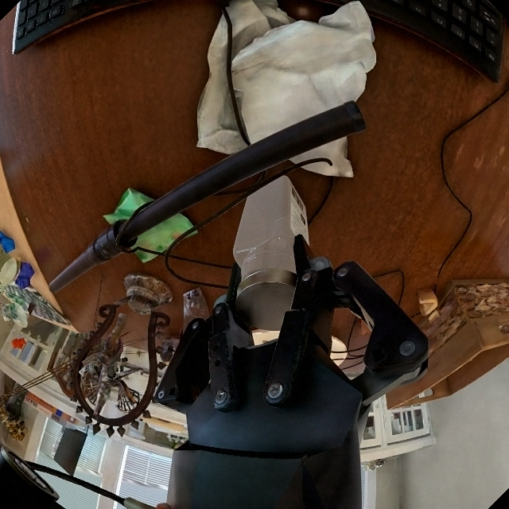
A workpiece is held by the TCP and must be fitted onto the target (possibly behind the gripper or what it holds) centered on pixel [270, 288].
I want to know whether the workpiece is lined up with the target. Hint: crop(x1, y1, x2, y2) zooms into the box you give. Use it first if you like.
crop(220, 210, 340, 330)
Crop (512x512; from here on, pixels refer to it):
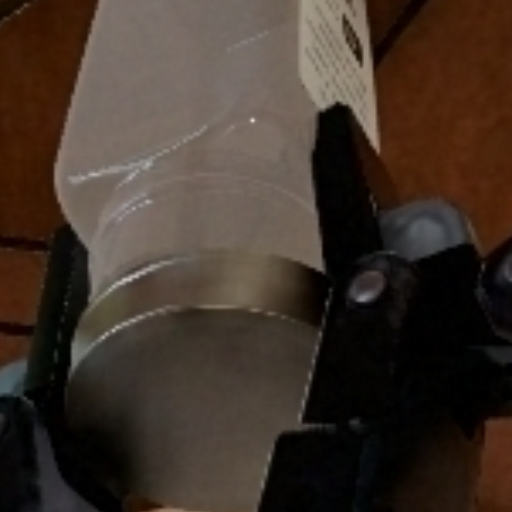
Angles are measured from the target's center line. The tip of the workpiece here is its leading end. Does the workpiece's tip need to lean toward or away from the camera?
It needs to lean toward the camera.
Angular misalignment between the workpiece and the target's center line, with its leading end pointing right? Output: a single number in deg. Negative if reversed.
1
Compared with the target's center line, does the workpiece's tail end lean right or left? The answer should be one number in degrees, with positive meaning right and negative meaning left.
-1
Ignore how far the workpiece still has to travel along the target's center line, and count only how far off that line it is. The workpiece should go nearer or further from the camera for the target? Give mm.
Nearer, 2.8 mm.
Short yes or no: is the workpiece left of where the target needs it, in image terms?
No
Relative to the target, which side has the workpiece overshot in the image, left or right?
Right
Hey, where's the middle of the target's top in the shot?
(212, 333)
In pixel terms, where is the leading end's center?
(228, 367)
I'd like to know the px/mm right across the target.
7.0
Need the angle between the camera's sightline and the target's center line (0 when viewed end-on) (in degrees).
51 deg
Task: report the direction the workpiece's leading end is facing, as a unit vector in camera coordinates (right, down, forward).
[0.11, -0.59, 0.80]
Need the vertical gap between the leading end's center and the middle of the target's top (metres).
0.0039 m
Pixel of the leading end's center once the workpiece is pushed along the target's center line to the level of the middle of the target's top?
(229, 346)
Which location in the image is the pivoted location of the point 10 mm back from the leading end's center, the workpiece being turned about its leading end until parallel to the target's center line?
(225, 425)
